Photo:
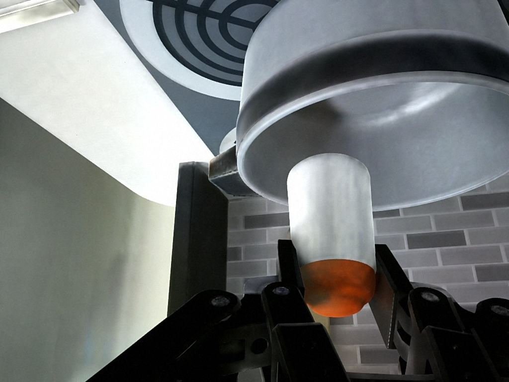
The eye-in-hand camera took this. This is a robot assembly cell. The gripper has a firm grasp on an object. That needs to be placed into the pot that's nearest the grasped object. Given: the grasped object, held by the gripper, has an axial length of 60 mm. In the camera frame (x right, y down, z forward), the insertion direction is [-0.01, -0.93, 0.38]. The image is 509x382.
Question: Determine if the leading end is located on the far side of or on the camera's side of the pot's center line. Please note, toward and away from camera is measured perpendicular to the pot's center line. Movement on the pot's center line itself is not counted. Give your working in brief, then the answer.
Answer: Leading end at [327, 175], pot at [378, 166]
Gap along the axis ≈ 4.8 mm
Pushed straight in, it lands at [326, 165]
Its miss has a component of 6.9 px towards the camera
Scale that way ≈ 0.96 px/mm
Offset = 6.9 / 0.96 = 7.2 mm
=> Camera's side
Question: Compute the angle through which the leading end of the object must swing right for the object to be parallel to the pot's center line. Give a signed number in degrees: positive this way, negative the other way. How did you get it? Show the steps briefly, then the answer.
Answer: Leading end at [327, 175]
50 mm back along its center line: [335, 285]
If it were straight, that would be at [336, 293]
The difference has a component of 0.7 px right
At about 2.7 px/mm, that's 0.7 / 2.7 = 0.3 mm
Its back end leans asin(0.3 / 50) = 0° that way
=> 0
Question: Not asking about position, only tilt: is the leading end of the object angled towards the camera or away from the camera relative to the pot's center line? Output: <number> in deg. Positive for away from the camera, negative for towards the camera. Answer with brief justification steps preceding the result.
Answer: If it were straight, the object would be seen about 66° from end-on
It's seen about 54° from end-on
Its back end leans 66 - 54 = 12° towards the camera, so its leading end points away from the camera
=> 12
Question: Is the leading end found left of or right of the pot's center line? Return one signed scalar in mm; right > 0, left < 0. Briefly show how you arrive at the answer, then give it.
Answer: Leading end at [327, 175], pot at [378, 166]
Gap along the axis ≈ 4.8 mm
Pushed straight in, it lands at [326, 165]
Its miss has a component of 51.0 px left
Scale that way ≈ 2.35 px/mm
Offset = 51.0 / 2.35 = 21.7 mm
=> -21.7
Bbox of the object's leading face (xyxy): [288, 150, 367, 196]
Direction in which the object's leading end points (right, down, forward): [0.04, -0.83, 0.56]
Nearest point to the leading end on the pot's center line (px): [379, 176]
